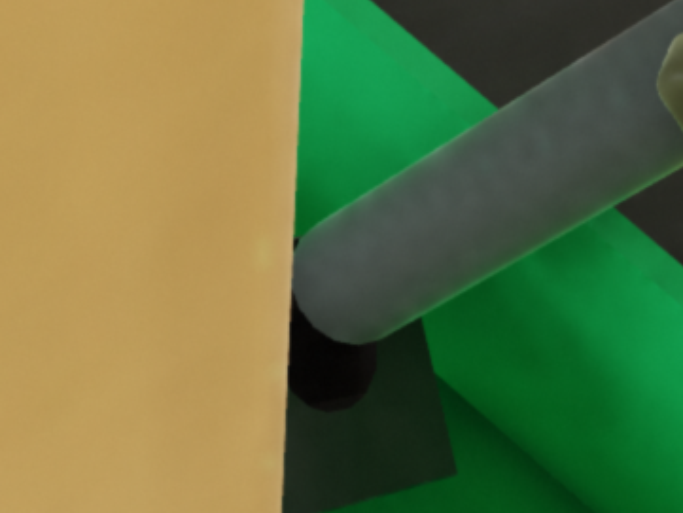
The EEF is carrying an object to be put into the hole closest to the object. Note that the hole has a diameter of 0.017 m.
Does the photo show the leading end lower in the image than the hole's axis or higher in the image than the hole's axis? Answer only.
higher

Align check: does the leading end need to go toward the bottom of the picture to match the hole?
yes

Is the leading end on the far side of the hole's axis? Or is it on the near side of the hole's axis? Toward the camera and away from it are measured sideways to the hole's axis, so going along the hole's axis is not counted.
near side

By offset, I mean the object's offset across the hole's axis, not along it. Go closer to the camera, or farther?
Farther.

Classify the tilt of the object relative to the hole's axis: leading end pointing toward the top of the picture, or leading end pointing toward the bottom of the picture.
down

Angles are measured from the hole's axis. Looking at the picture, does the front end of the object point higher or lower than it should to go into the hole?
lower

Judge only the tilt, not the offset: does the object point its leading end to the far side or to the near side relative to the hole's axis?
far side
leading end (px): (341, 285)
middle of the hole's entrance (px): (325, 342)
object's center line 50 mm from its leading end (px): (562, 153)
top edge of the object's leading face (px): (321, 224)
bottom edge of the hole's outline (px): (340, 412)
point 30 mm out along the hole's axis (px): (495, 306)
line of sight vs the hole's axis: 43°
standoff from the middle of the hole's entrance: 6 mm
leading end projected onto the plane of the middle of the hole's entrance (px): (309, 293)
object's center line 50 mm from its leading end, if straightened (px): (636, 219)
